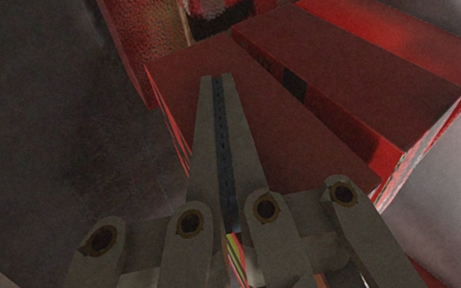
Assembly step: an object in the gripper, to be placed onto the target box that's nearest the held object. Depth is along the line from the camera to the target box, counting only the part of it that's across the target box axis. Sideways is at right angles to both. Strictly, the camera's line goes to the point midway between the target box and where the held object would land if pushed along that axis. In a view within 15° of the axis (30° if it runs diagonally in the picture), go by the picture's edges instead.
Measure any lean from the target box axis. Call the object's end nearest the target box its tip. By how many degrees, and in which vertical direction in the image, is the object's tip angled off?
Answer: 2° down
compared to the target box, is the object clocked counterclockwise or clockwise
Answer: clockwise
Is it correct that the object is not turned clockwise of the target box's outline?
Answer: No
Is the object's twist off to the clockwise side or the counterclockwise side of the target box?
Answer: clockwise
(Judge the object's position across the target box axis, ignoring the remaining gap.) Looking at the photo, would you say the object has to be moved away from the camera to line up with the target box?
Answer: No
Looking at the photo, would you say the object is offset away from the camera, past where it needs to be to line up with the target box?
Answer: Yes
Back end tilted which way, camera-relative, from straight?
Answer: Away from the camera.
